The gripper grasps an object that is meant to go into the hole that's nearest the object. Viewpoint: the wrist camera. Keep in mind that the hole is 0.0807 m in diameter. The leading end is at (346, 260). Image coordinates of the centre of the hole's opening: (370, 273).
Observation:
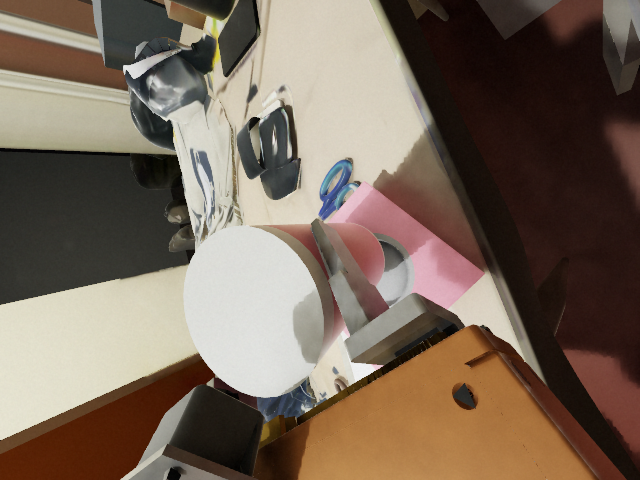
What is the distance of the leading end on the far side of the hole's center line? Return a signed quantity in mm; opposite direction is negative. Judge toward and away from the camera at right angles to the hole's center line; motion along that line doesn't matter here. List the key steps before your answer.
Leading end at (346, 260), hole at (370, 273)
Gap along the axis ≈ 31.2 mm
Pushed straight in, it lands at (355, 263)
Its miss has a component of 17.6 px away from the camera
Scale that way ≈ 0.85 px/mm
Offset = 17.6 / 0.85 = 20.7 mm
So: +20.7
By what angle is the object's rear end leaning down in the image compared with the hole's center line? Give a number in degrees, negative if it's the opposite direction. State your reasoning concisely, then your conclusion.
Leading end at (346, 260)
50 mm back along its center line: (329, 268)
If it were straight, that would be at (327, 254)
The difference has a component of 13.4 px down in the image
At about 1.15 px/mm, that's 13.4 / 1.15 = 11.7 mm
Its rear end leans asin(11.7 / 50) = 14° that way, so its leading end points up in the image
So: +14
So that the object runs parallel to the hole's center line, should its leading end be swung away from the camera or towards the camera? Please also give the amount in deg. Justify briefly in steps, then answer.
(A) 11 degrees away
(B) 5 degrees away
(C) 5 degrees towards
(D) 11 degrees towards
Leading end at (346, 260)
50 mm back along its center line: (329, 268)
If it were straight, that would be at (327, 254)
The difference has a component of 4.7 px towards the camera
At about 1.05 px/mm, that's 4.7 / 1.05 = 4.5 mm
Its rear end leans asin(4.5 / 50) = 5° that way, so its leading end points away from the camera
So: C
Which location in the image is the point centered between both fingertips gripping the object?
(272, 277)
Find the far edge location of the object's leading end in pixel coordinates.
(312, 251)
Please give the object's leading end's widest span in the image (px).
76
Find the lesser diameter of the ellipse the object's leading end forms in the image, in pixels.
71
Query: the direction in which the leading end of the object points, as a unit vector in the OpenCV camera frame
[0.39, -0.07, 0.92]
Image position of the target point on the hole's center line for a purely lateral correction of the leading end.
(363, 271)
